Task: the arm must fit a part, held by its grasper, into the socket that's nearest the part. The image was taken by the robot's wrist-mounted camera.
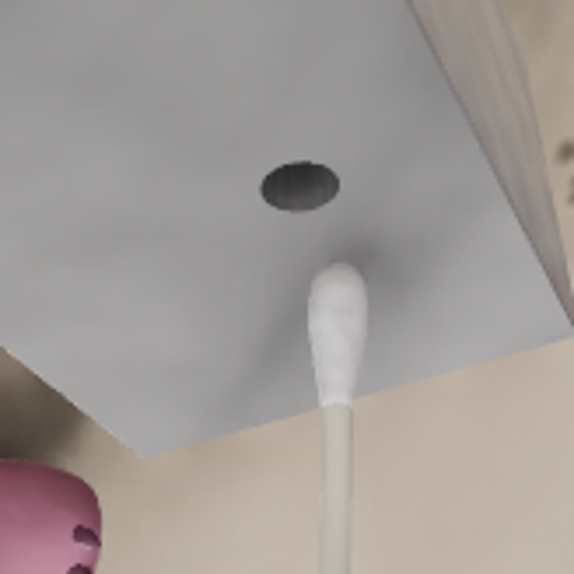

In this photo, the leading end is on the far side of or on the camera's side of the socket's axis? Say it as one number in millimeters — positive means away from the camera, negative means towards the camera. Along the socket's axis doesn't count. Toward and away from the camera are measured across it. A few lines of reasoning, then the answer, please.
Leading end at (338, 260), socket at (300, 187)
Gap along the axis ≈ 0.2 mm
Pushed straight in, it lands at (338, 258)
Its miss has a component of 74.2 px away from the camera
Scale that way ≈ 7.39 px/mm
Offset = 74.2 / 7.39 = 10.0 mm
So: 10.0

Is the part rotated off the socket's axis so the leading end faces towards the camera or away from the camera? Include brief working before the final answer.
If it were straight, the part would be seen about 55° from end-on
It's seen about 58° from end-on
Its tail end leans 58 - 55 = 3° away from the camera, so its leading end points towards the camera
So: towards

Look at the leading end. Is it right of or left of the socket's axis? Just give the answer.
right

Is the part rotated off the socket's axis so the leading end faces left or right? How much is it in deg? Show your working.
Leading end at (338, 260)
20 mm back along its center line: (336, 479)
If it were straight, that would be at (363, 473)
The difference has a component of 27.3 px left
At about 12.86 px/mm, that's 27.3 / 12.86 = 2.1 mm
Its tail end leans asin(2.1 / 20) = 6° that way, so its leading end points right
So: right, 6°
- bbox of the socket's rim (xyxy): [260, 161, 339, 212]
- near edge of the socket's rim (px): (297, 162)
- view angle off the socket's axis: 52°
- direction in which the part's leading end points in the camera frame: [0.00, -0.91, 0.42]
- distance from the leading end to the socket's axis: 10.3 mm
